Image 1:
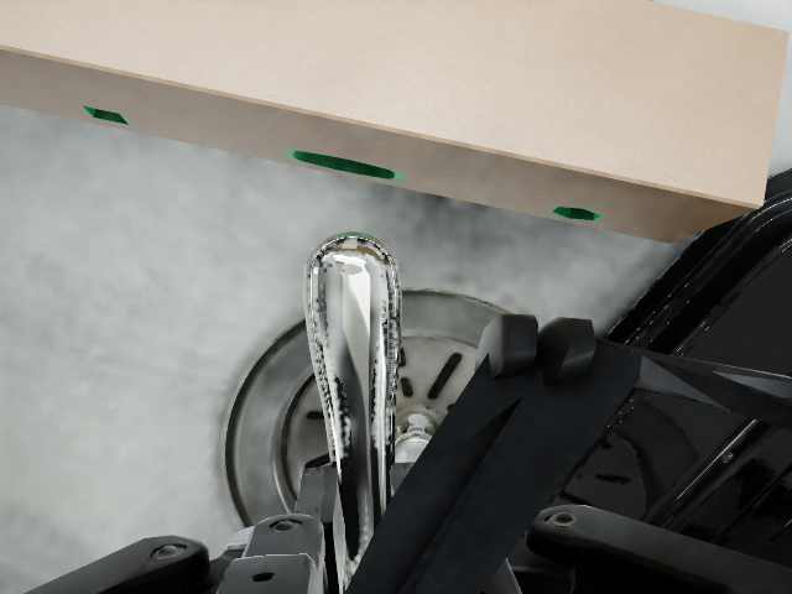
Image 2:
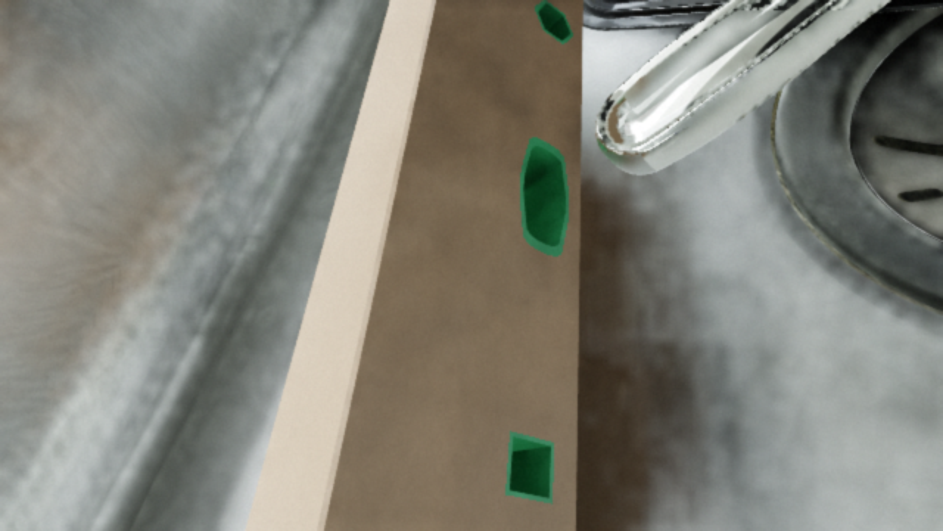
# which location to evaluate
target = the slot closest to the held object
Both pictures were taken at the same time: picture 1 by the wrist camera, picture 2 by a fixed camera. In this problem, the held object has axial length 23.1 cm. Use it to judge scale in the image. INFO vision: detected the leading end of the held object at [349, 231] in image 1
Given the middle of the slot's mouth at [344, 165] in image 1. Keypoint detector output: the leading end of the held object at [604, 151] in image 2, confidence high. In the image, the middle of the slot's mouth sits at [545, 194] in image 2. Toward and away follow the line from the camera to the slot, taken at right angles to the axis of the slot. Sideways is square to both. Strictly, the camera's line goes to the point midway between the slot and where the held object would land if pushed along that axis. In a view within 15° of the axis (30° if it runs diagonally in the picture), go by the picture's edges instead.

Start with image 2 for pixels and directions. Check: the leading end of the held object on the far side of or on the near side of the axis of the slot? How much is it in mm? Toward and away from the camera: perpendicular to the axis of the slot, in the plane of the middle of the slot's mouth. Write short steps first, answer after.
Image 2: leading end at [604, 151], slot at [545, 194]
Image 1: leading end at [349, 231], slot at [344, 165]
Let g be the gap along the axis, d the offset away from image 2's camera, and s the offset downward in image 2
s ≈ -0.5 mm
In image 2 it looks 13.0 mm out along the axis: 0.78 g + 0.63 d = 13.0
In image 1 it looks 3.9 mm across the axis (right is positive): 0.79 d - 0.61 s = 3.9
Solving: g = 13.0 mm, d = 4.6 mm
Answer: 4.6 mm to the far side
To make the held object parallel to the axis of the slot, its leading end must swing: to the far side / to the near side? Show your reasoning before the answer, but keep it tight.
If it were straight, the held object would be seen about 59° from end-on
It's seen about 76° from end-on
Its rear end leans 76 - 59 = 17° to the far side, so its leading end points to the near side
Answer: far side
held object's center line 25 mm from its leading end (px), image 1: [355, 348]
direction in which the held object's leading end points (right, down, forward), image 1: [-0.05, -1.00, -0.08]
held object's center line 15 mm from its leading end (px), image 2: [679, 97]
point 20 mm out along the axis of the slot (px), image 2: [625, 141]
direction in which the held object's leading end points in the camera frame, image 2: [-0.70, 0.49, 0.53]
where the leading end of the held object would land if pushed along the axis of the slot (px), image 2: [555, 184]
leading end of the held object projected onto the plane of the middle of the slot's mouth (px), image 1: [361, 171]
